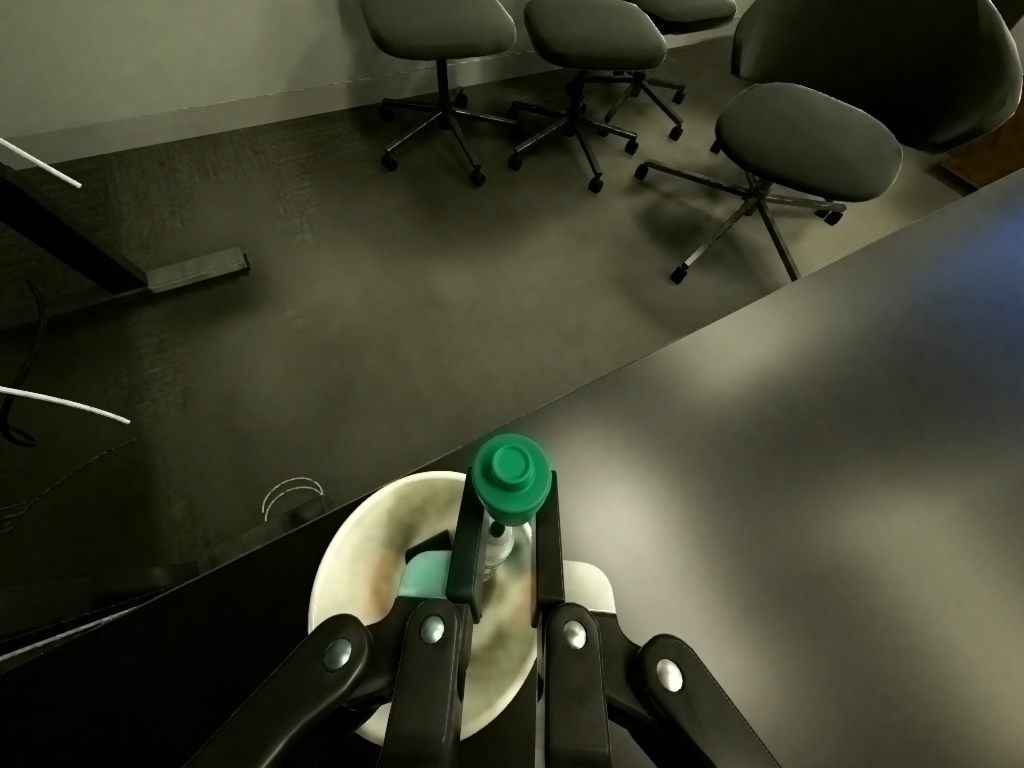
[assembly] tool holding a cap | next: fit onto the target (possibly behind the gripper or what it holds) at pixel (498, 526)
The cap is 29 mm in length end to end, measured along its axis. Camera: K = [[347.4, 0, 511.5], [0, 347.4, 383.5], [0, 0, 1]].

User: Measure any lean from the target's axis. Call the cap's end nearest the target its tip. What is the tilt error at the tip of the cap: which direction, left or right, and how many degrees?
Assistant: Right, 4°

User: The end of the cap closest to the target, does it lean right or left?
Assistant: It leans right.

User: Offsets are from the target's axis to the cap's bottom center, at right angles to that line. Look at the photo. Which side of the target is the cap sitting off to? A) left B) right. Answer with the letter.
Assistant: B

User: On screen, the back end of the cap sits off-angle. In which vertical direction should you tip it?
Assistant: Down

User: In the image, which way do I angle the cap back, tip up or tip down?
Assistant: Tip up

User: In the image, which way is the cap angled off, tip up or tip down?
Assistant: Tip down

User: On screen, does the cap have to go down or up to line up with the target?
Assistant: Down
